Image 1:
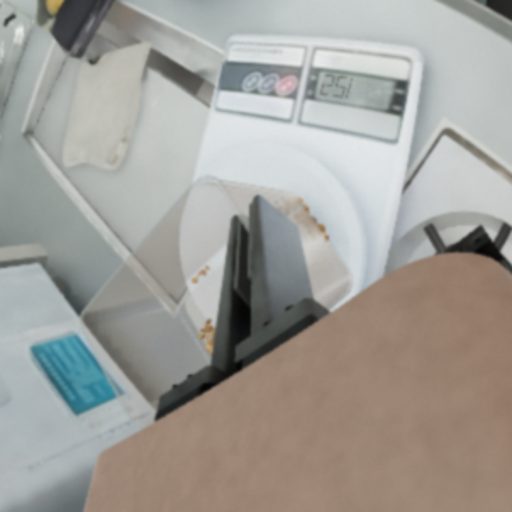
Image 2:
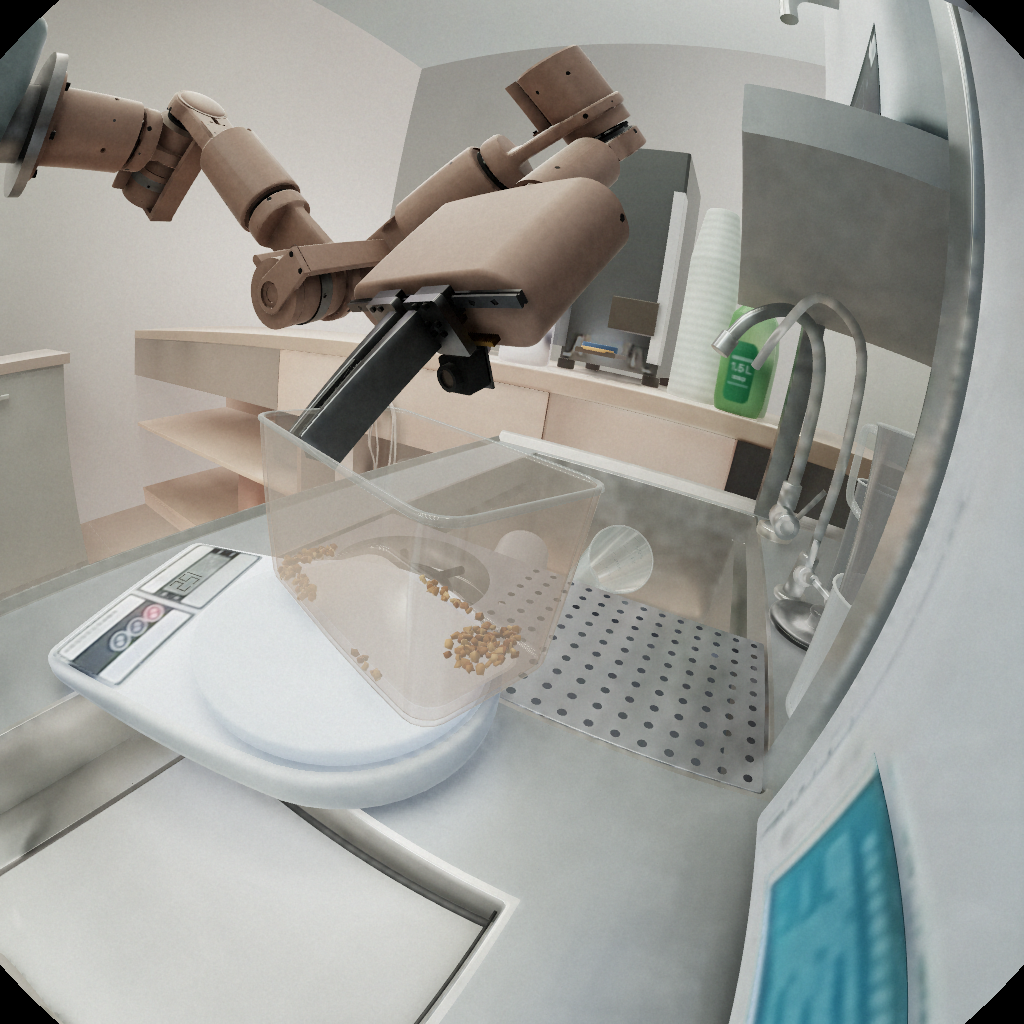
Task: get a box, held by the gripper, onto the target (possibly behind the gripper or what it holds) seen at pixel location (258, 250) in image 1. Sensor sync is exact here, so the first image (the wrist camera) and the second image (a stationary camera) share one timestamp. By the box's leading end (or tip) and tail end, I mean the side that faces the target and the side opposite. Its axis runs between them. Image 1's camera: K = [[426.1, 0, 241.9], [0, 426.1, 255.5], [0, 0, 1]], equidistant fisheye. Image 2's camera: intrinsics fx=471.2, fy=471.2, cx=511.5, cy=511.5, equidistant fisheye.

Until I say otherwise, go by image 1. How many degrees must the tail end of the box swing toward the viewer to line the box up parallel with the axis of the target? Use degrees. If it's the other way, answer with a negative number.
-0.3
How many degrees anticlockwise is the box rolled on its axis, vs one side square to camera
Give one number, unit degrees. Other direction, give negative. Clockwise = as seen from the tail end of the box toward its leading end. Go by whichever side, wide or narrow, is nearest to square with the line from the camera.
15.1
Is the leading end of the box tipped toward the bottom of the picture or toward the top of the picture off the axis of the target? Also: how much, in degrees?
up, 0.8°
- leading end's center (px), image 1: [252, 291]
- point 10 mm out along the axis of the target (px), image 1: [250, 252]
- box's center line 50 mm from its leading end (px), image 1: [204, 309]
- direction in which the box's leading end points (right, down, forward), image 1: [0.55, -0.12, 0.83]
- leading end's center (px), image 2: [392, 615]
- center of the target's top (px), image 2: [338, 631]
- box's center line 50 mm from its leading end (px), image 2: [399, 513]
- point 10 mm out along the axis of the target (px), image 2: [337, 613]
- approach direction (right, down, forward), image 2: [-0.15, 0.92, 0.36]
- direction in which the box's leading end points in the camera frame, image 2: [-0.16, 0.92, 0.35]
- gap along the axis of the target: 10.2 mm
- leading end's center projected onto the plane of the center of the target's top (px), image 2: [392, 633]
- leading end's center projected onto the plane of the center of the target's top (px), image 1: [261, 289]
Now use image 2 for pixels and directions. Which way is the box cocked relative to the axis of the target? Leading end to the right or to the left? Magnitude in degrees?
left, 0.8°
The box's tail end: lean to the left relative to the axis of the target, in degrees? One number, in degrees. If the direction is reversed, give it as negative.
-0.8
